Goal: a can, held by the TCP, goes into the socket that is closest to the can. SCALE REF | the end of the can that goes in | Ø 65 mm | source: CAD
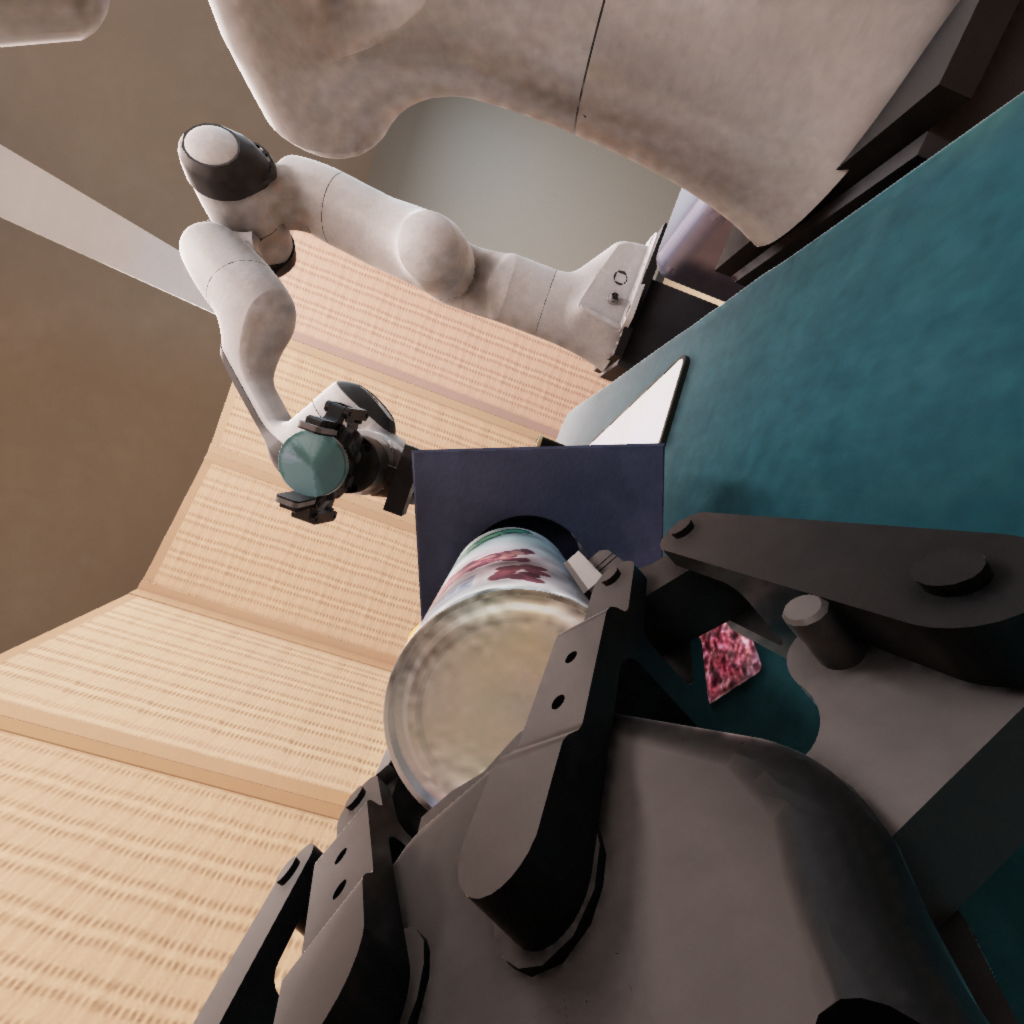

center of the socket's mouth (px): [526, 579]
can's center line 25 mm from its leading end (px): [511, 601]
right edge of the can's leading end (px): [570, 580]
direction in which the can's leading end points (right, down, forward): [-0.01, -0.09, 1.00]
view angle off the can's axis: 16°
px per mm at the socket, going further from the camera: 1.8
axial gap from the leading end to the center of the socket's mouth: 0.22 cm
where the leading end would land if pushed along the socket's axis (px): [510, 585]

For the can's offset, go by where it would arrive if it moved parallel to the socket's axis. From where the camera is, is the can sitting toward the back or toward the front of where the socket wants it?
back

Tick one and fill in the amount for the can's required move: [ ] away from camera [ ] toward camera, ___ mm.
Toward camera, 2.8 mm

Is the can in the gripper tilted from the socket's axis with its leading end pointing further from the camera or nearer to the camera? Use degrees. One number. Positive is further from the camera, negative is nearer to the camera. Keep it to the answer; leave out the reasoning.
2

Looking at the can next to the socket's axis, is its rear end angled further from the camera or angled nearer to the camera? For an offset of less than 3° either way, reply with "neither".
neither
